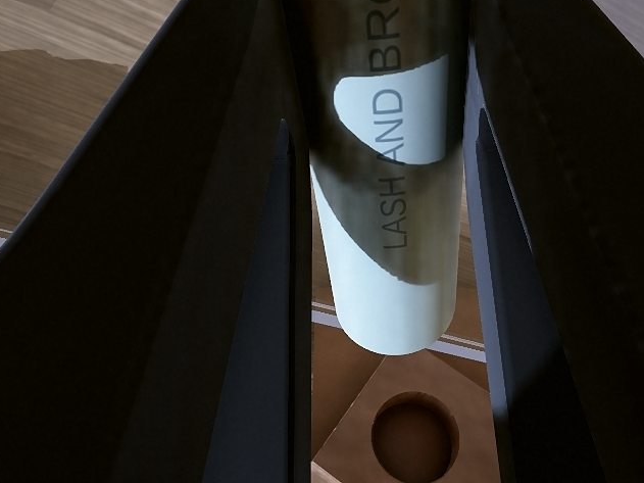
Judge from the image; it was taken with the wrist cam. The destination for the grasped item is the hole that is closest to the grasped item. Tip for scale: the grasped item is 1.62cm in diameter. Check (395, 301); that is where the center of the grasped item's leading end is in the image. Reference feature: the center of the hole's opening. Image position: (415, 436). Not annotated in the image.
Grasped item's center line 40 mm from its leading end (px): (381, 72)
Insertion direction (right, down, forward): [-0.11, 0.55, 0.83]
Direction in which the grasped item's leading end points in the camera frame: [0.04, 0.65, 0.76]
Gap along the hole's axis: 79 mm
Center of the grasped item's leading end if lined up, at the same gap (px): (498, 301)
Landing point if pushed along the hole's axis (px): (354, 437)

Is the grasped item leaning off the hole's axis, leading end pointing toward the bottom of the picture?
Yes

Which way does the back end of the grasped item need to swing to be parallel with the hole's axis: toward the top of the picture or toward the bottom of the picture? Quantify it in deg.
Down, 7 deg

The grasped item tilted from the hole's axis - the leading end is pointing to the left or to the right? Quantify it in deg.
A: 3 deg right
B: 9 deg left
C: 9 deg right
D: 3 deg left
C

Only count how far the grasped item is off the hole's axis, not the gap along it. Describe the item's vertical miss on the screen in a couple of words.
Too far down

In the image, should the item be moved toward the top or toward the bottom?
Top
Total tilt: 11 deg
